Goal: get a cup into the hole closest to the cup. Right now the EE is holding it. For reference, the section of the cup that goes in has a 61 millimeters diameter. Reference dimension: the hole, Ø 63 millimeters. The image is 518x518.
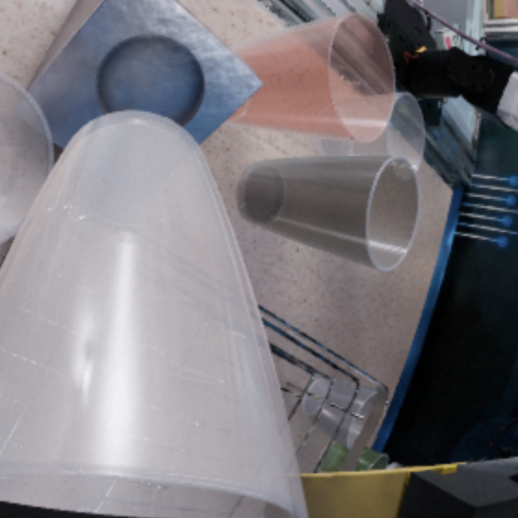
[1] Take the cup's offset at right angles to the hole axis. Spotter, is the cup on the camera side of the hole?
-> No
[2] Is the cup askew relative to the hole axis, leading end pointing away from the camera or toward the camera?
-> toward
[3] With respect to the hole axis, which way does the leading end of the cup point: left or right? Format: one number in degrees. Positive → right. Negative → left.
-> 1
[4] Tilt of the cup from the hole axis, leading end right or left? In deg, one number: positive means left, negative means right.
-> -1
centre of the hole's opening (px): (149, 87)
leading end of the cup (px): (133, 174)
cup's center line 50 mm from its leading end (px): (127, 258)
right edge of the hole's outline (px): (204, 89)
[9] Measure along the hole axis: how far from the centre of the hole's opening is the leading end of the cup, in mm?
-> Can't tell exactly at this size: probably 92 to 121 mm. A closer look would settle it.
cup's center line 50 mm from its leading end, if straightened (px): (129, 250)
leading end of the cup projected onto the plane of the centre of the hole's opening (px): (137, 95)
